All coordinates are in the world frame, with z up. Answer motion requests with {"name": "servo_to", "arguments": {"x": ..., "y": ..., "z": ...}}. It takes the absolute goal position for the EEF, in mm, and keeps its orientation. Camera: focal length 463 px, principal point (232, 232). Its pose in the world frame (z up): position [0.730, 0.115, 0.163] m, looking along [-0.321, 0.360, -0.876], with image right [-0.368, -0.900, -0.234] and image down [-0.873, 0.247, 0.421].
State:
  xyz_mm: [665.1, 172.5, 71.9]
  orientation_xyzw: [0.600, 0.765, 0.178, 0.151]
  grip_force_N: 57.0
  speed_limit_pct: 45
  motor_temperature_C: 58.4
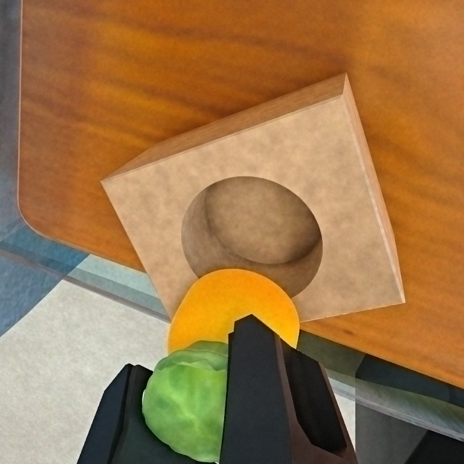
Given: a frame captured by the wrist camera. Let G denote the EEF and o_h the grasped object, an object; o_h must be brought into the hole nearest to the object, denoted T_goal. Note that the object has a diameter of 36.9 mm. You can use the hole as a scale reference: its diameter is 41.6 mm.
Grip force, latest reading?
57.0 N
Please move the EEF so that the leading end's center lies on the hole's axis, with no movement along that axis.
{"name": "servo_to", "arguments": {"x": 688.0, "y": 160.7, "z": 71.9}}
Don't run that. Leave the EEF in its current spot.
{"name": "servo_to", "arguments": {"x": 665.1, "y": 172.5, "z": 71.9}}
